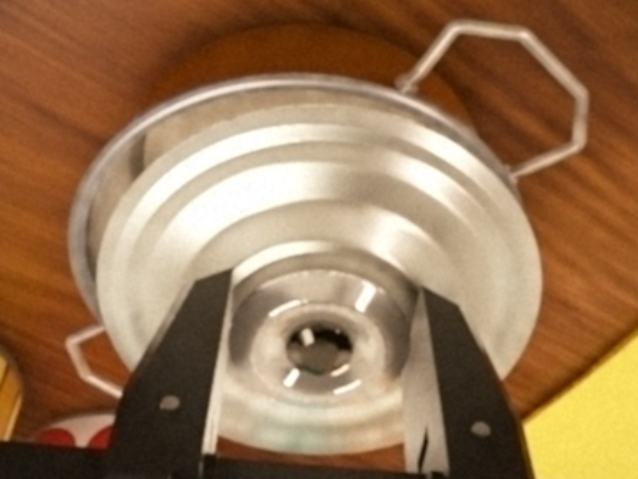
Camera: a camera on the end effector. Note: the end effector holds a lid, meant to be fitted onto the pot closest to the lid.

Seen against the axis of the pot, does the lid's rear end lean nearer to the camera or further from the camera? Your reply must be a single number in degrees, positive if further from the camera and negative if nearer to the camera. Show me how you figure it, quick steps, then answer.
If it were straight, the lid would be seen about 46° from end-on
It's seen about 39° from end-on
Its rear end leans 46 - 39 = 7° nearer to the camera, so its leading end points further from the camera
So: -7
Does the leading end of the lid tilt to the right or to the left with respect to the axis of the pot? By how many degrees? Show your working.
Leading end at [320, 297]
10 mm back along its center line: [319, 329]
If it were straight, that would be at [319, 334]
The difference has a component of 0.3 px to the left
At about 4.98 px/mm, that's 0.3 / 4.98 = 0.1 mm
Its rear end leans asin(0.1 / 10) = 1° that way, so its leading end points to the right
So: Right, 1°
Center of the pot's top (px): [300, 271]
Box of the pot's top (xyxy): [68, 76, 529, 410]
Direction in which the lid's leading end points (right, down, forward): [-0.02, -0.53, 0.85]
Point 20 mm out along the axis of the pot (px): [297, 341]
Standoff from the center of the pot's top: 8.4 mm
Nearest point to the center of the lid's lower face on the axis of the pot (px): [299, 299]
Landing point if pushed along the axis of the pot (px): [321, 269]
